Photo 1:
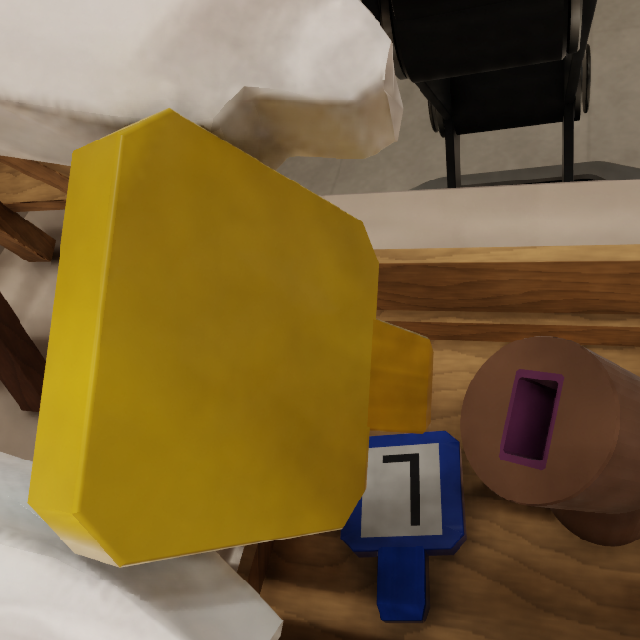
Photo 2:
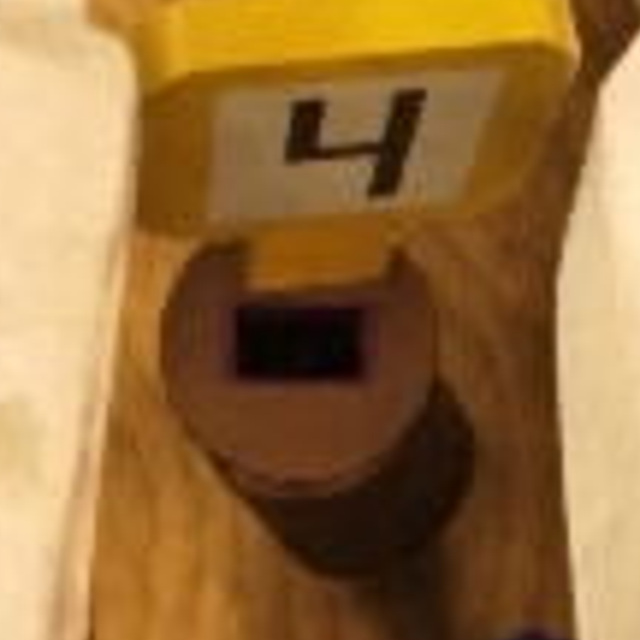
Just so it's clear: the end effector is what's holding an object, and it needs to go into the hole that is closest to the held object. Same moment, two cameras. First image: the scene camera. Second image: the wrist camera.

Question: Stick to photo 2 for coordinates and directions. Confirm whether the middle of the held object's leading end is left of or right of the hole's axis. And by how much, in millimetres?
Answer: 1 mm right
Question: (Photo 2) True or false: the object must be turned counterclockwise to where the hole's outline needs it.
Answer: False
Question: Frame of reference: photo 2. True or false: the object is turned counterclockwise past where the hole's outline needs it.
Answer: True
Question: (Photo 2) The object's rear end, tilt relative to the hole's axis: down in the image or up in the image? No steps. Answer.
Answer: up
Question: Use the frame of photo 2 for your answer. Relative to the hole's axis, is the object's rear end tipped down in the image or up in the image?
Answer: up
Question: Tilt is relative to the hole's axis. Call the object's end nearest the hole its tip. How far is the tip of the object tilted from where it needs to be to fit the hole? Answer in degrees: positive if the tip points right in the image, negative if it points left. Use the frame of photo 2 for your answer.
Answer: -4°
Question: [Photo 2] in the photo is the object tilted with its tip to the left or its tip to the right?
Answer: left
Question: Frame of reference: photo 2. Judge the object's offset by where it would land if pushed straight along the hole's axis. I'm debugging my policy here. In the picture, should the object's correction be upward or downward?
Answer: Downward
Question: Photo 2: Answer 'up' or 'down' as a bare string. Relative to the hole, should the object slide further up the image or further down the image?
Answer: down
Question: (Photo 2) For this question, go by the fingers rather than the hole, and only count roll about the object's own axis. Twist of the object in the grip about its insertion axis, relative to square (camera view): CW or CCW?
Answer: CCW
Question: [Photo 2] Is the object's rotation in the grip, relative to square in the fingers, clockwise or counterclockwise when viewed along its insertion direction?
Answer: Counterclockwise
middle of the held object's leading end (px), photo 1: (420, 387)
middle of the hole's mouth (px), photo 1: (530, 417)
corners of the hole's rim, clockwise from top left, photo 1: (519, 376), (558, 381), (542, 462), (503, 452)
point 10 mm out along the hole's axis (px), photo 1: (491, 406)
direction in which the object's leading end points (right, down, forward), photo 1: [0.57, 0.14, 0.81]
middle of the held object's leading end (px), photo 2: (308, 266)
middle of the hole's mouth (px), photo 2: (298, 342)
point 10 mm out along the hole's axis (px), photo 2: (299, 326)
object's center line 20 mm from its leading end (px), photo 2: (333, 154)
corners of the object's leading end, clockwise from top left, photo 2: (245, 247), (364, 235), (372, 285), (252, 298)
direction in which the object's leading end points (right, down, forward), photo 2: [-0.03, 0.37, 0.93]
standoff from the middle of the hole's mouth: 27 mm
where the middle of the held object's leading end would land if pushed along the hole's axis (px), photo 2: (304, 319)
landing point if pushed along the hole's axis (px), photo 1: (542, 423)
